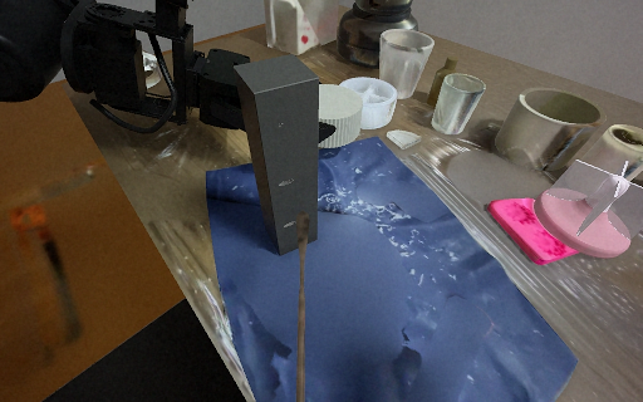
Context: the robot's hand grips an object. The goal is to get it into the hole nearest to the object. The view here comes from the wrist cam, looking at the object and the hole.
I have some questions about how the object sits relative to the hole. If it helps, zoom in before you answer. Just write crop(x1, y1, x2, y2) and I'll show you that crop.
crop(250, 150, 380, 280)
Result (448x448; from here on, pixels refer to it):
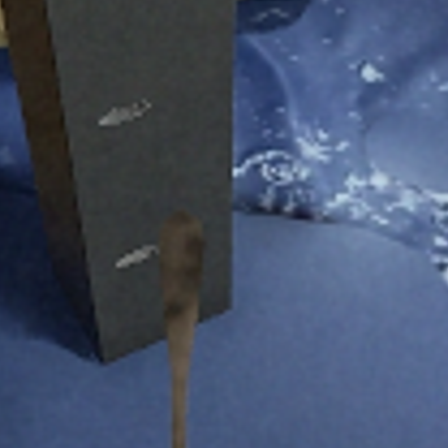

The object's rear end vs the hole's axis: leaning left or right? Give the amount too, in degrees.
25° left

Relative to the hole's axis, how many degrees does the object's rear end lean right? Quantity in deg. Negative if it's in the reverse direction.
-25

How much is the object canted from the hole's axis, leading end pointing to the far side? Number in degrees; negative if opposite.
10

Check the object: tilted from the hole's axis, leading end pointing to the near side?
no

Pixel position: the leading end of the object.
(182, 209)

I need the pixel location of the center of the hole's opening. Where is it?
(124, 113)

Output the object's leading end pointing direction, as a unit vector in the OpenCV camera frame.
[-0.03, -0.73, 0.68]

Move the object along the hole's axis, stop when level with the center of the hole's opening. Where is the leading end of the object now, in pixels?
(123, 120)

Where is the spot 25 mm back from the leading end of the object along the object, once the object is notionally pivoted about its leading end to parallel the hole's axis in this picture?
(237, 294)

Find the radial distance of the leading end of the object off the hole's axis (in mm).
2.2
